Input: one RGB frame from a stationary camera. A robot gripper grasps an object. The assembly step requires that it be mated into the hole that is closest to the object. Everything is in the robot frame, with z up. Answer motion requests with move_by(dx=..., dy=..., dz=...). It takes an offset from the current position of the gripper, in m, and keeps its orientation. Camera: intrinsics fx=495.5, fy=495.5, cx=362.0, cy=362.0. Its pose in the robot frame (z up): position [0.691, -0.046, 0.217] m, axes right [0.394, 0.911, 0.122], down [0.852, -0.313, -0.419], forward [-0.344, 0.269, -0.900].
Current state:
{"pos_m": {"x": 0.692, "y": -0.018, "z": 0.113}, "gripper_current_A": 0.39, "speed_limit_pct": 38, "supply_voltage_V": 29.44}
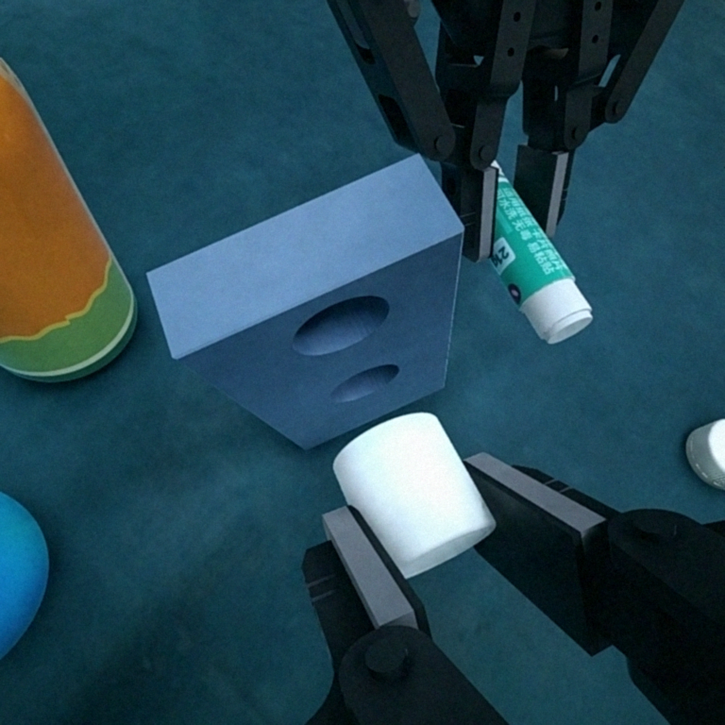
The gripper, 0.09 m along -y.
move_by(dx=0.000, dy=-0.090, dz=0.000)
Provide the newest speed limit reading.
38%
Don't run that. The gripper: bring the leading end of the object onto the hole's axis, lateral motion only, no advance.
move_by(dx=0.000, dy=0.003, dz=-0.003)
